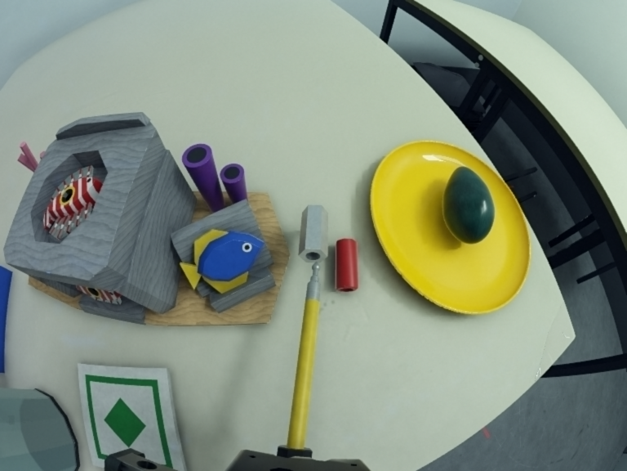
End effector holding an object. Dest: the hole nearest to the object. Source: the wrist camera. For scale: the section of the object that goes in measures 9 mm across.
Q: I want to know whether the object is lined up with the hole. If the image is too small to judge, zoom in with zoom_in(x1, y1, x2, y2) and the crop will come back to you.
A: zoom_in(270, 240, 370, 340)
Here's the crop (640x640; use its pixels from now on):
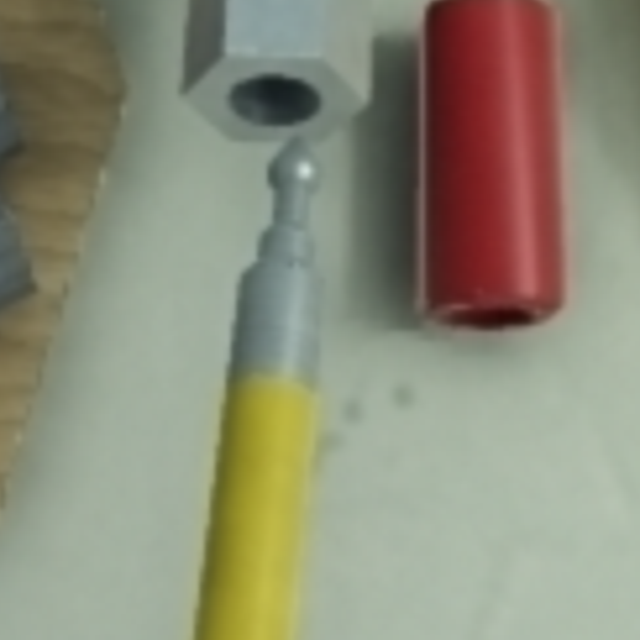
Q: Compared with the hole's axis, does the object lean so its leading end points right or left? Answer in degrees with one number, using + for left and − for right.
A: -3
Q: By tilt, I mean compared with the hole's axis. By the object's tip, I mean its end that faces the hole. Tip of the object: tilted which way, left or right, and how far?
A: 3° to the right
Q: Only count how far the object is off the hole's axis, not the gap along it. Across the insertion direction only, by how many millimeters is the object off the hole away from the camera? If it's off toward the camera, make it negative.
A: -2 mm
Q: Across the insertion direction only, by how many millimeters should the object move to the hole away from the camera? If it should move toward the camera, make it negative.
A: +2 mm
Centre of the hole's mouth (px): (274, 101)
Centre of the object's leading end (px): (299, 138)
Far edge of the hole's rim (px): (273, 126)
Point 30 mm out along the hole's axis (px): (261, 350)
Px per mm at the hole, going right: 9.1
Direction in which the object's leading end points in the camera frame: [0.10, -0.78, 0.61]
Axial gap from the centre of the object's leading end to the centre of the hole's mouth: 0.6 cm
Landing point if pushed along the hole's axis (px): (301, 90)
